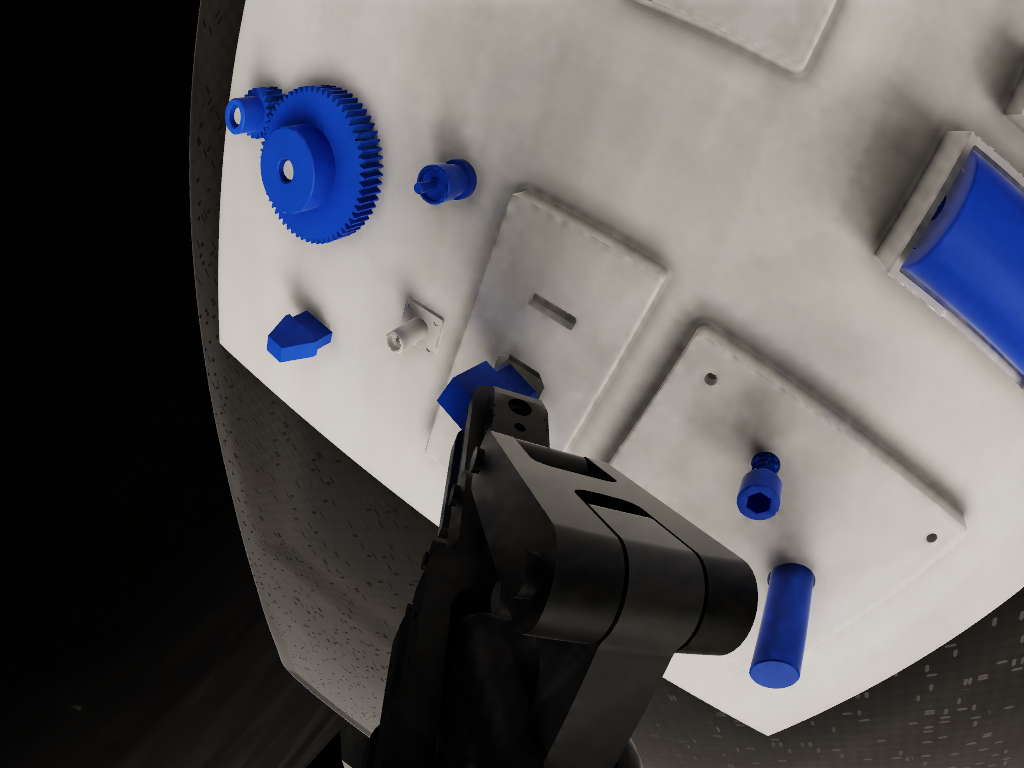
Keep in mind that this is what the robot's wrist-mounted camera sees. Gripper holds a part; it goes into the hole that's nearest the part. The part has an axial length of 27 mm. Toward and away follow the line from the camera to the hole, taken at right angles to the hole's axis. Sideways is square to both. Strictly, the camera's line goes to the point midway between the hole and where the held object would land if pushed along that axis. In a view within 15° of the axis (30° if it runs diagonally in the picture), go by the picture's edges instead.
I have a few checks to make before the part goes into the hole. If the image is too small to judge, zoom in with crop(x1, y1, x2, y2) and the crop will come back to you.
crop(460, 320, 570, 430)
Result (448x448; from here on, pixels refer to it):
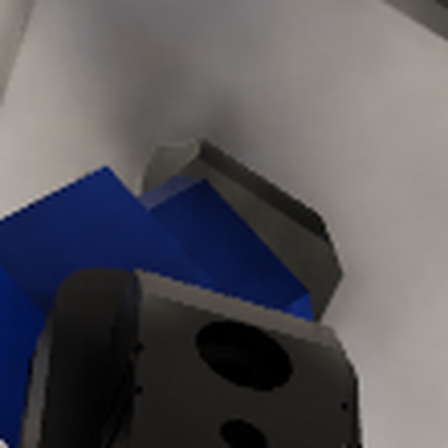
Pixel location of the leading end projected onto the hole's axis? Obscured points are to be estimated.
(232, 233)
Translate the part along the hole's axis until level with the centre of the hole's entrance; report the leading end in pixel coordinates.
(241, 255)
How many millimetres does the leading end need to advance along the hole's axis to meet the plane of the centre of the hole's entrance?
1.5 mm
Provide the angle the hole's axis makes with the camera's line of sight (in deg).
39
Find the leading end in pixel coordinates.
(232, 263)
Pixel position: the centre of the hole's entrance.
(241, 226)
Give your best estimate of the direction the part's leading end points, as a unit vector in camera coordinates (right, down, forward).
[0.55, -0.34, 0.77]
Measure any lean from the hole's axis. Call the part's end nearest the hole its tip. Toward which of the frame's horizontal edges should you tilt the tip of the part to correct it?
Toward the top edge
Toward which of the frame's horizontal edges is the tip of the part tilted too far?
Toward the bottom edge
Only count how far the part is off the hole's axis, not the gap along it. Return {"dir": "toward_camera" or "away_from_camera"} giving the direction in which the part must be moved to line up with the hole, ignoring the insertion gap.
{"dir": "toward_camera"}
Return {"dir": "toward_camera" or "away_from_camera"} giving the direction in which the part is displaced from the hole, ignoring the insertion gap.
{"dir": "away_from_camera"}
